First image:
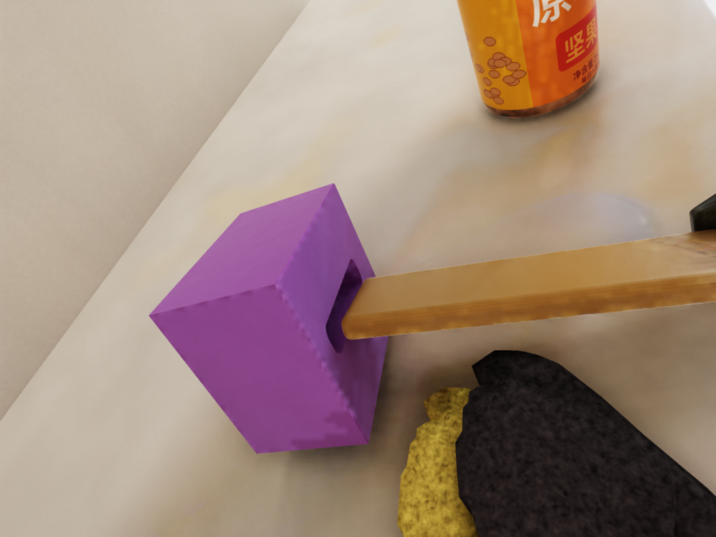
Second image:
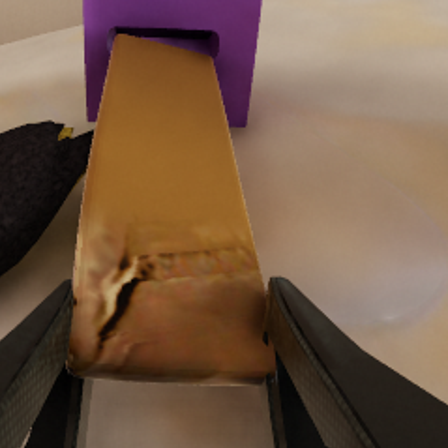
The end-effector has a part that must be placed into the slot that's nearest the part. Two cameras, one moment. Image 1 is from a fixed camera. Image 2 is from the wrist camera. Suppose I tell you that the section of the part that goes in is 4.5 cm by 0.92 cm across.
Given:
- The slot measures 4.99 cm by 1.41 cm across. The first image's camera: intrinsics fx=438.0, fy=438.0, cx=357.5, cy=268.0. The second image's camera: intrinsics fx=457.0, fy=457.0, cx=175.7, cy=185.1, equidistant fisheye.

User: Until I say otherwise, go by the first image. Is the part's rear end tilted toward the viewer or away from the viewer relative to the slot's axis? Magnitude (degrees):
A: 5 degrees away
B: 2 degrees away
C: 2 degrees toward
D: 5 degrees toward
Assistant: A
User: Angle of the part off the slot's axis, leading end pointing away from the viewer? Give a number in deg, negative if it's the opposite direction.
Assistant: -5
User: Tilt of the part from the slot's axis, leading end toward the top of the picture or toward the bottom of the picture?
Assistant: up
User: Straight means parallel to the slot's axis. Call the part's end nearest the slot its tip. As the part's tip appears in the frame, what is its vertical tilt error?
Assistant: Tip tilted up
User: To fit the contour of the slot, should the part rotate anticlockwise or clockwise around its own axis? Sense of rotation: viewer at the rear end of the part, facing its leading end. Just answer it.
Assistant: anticlockwise
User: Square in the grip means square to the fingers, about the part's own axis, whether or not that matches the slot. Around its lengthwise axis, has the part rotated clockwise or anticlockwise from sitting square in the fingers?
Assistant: clockwise
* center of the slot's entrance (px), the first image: (346, 302)
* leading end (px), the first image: (354, 306)
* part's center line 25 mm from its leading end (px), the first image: (415, 298)
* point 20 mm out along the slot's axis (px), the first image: (393, 292)
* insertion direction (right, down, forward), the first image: [-0.91, 0.22, 0.35]
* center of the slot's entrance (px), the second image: (163, 43)
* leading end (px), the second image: (163, 50)
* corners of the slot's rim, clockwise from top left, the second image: (107, 26), (220, 30), (217, 60), (107, 56)
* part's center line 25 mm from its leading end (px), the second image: (164, 77)
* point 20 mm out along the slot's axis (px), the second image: (162, 57)
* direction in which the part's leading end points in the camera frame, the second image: [-0.04, -0.67, 0.74]
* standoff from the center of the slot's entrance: 2.2 mm
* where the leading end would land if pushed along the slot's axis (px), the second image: (163, 49)
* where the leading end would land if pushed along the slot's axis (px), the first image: (349, 307)
